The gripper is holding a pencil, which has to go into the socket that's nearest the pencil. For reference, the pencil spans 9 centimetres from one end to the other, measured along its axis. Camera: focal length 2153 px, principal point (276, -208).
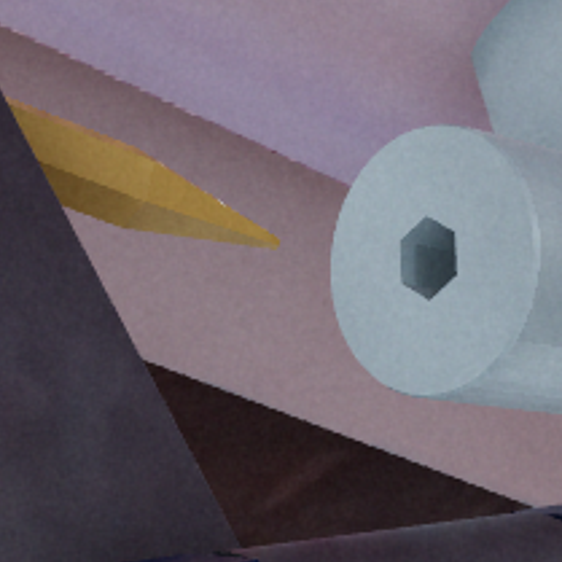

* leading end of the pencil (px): (276, 243)
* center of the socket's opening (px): (428, 257)
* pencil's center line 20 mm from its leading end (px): (63, 162)
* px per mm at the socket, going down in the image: 11.7
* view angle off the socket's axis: 41°
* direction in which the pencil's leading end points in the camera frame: [0.79, 0.40, 0.46]
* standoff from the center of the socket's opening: 22.7 mm
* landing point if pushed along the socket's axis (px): (460, 275)
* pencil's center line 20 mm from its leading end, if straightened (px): (85, 209)
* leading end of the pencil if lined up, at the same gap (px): (244, 224)

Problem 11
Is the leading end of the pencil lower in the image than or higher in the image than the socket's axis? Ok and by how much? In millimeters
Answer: lower, 1.0 mm

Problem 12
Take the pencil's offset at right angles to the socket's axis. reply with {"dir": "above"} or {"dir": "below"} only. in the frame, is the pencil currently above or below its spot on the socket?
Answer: {"dir": "below"}

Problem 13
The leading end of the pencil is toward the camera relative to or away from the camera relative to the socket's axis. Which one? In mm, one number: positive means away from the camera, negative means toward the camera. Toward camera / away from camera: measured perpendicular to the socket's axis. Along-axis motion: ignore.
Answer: -3.9

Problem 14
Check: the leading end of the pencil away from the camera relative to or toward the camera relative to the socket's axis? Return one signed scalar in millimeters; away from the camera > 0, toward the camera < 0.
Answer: -3.9

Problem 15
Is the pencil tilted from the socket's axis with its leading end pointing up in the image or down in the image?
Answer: down

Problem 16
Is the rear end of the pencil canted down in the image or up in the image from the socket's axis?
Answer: up

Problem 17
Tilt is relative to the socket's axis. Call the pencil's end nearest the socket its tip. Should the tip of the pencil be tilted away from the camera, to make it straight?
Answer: Yes

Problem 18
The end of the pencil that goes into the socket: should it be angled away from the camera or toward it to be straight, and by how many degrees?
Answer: Away from the camera, 13°
